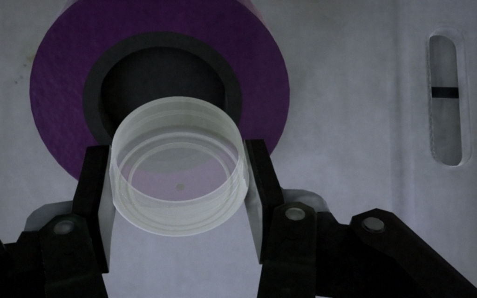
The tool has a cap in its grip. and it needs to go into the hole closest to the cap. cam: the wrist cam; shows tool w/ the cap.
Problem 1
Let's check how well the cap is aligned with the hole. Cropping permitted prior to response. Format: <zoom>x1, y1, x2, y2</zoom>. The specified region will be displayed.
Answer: <zoom>40, 0, 320, 280</zoom>
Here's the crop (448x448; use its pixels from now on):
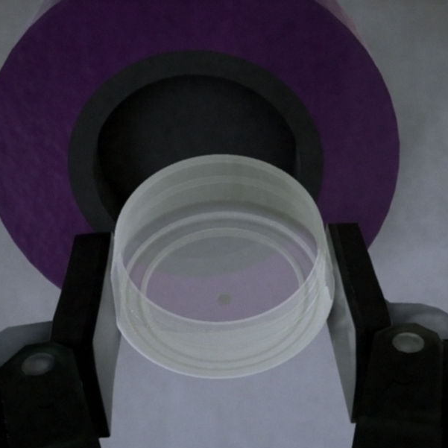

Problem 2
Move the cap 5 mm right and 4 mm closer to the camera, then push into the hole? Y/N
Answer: No. That move goes the wrong way. Tilt the cap's back end 3 degrees closer to the camera, pivoting on its leading end. Move the cap 5 mm left and 4 mm closer to the camera. Then push it straight in.
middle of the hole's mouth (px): (198, 172)
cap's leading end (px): (221, 245)
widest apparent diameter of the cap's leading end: 210 px
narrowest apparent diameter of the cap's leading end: 170 px
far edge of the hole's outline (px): (199, 258)
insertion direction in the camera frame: [-0.11, -0.52, 0.84]
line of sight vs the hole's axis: 27 degrees
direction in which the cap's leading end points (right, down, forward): [-0.12, -0.57, 0.81]
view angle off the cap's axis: 35 degrees
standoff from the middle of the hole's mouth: 25 mm
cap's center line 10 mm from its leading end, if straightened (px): (221, 271)
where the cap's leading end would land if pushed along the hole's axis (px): (219, 188)
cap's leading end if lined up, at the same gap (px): (197, 228)
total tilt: 3 degrees
